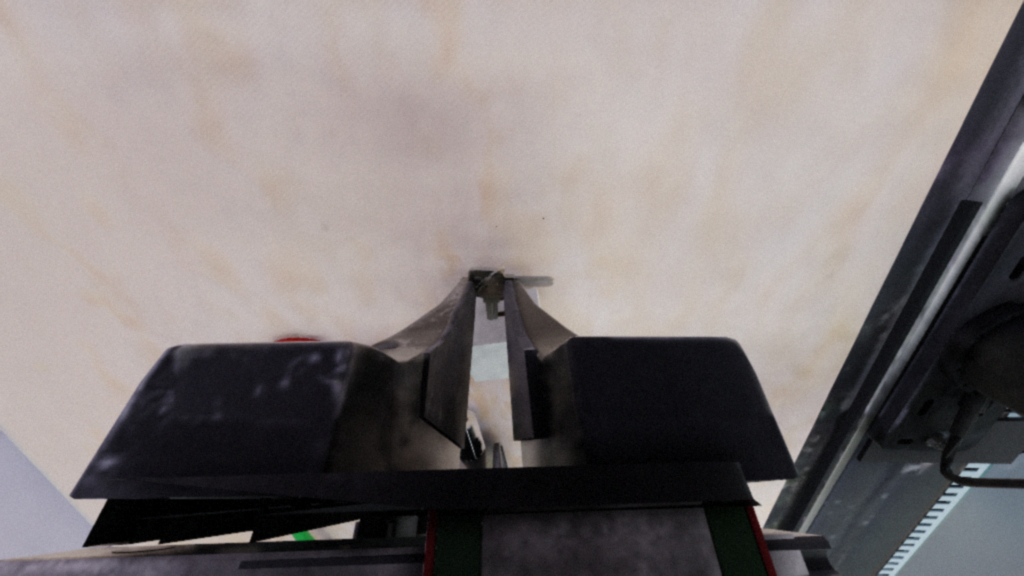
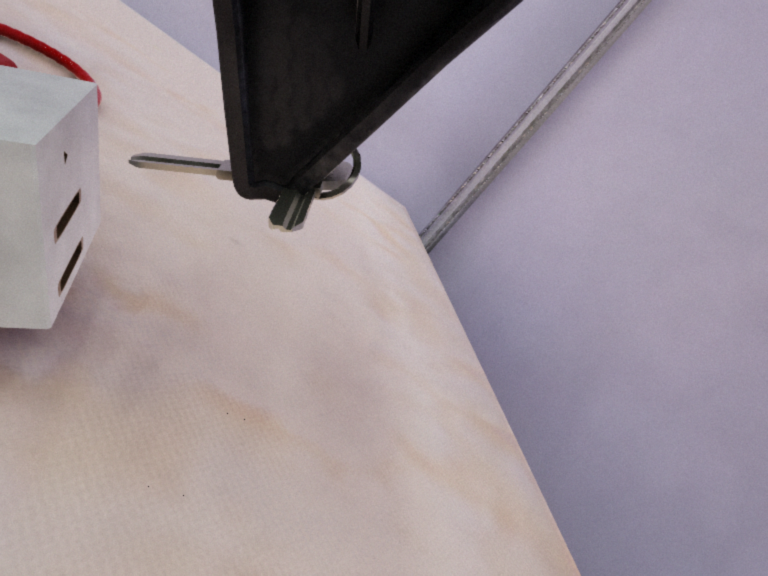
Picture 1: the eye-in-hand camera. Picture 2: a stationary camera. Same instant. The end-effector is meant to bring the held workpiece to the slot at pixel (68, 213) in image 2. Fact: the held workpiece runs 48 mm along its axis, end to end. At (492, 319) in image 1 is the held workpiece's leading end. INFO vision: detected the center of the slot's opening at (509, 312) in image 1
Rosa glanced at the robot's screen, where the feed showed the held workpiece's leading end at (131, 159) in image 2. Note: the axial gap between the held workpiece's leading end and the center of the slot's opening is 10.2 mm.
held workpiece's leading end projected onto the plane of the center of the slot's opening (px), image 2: (75, 151)
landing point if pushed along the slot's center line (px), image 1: (496, 329)
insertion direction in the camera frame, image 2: [-0.94, -0.07, -0.34]
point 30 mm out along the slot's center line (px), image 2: (226, 230)
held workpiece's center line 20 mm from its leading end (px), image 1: (491, 299)

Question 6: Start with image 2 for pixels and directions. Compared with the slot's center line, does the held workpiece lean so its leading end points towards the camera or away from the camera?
away

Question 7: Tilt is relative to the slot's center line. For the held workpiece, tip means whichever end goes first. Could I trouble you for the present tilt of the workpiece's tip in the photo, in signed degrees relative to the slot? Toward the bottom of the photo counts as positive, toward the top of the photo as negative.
+2°
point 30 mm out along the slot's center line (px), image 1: (498, 278)
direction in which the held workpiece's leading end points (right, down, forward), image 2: [-0.99, -0.08, -0.12]

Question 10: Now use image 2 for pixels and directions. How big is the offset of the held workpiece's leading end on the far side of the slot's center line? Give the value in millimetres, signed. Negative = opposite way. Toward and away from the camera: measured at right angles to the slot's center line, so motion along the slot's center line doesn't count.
3.2

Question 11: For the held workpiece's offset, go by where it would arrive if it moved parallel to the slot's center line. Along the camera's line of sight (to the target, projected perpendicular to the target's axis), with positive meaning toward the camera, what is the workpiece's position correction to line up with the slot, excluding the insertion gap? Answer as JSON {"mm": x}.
{"mm": 3.2}
